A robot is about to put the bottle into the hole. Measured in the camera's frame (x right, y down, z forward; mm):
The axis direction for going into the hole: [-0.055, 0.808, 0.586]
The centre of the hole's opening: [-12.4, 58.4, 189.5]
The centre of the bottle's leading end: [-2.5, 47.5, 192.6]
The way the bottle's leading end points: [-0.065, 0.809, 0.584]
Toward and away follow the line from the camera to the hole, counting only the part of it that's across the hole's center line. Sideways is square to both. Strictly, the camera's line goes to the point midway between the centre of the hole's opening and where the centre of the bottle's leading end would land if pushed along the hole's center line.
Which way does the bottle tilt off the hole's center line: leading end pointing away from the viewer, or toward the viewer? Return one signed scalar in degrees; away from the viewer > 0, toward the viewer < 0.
0
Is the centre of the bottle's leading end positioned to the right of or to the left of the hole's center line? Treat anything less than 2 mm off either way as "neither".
Right
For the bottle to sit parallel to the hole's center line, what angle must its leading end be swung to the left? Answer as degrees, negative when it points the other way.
-1
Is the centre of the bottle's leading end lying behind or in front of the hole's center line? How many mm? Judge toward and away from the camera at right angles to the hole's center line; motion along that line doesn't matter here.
Behind, 9.0 mm
